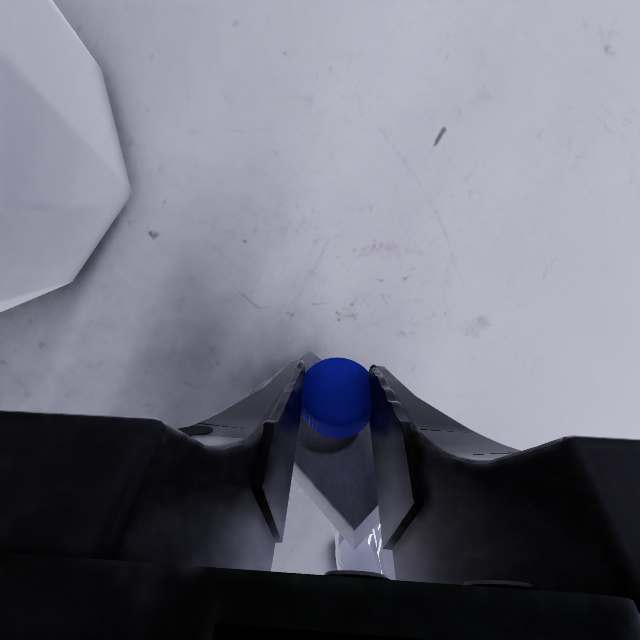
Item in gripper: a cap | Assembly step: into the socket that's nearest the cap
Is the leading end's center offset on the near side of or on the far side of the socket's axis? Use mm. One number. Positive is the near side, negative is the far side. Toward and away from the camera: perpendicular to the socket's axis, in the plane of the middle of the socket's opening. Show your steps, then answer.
Leading end at (337, 402), socket at (325, 420)
Gap along the axis ≈ 23.7 mm
Pushed straight in, it lands at (339, 432)
Its miss has a component of 13.4 px to the near side
Scale that way ≈ 1.89 px/mm
Offset = 13.4 / 1.89 = 7.1 mm
So: +7.1
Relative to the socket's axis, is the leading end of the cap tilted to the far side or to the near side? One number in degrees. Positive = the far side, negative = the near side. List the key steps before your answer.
Leading end at (337, 402)
10 mm back along its center line: (337, 390)
If it were straight, that would be at (336, 387)
The difference has a component of 2.8 px to the near side
At about 2.04 px/mm, that's 2.8 / 2.04 = 1.4 mm
Its rear end leans asin(1.4 / 10) = 8° that way, so its leading end points to the far side
So: +8
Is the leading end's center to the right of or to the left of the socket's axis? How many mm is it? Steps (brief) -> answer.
Leading end at (337, 402), socket at (325, 420)
Gap along the axis ≈ 23.7 mm
Pushed straight in, it lands at (339, 432)
Its miss has a component of 12.0 px right
Scale that way ≈ 2.12 px/mm
Offset = 12.0 / 2.12 = 5.7 mm
So: right, 5.7 mm
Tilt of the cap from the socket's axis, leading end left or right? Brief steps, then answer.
Leading end at (337, 402)
10 mm back along its center line: (337, 390)
If it were straight, that would be at (336, 387)
The difference has a component of 1.5 px right
At about 2.51 px/mm, that's 1.5 / 2.51 = 0.6 mm
Its rear end leans asin(0.6 / 10) = 3° that way, so its leading end points left
So: left
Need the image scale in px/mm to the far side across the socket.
1.8
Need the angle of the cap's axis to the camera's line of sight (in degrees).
27 deg
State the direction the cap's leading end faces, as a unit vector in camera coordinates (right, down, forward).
[0.00, 0.65, 0.76]
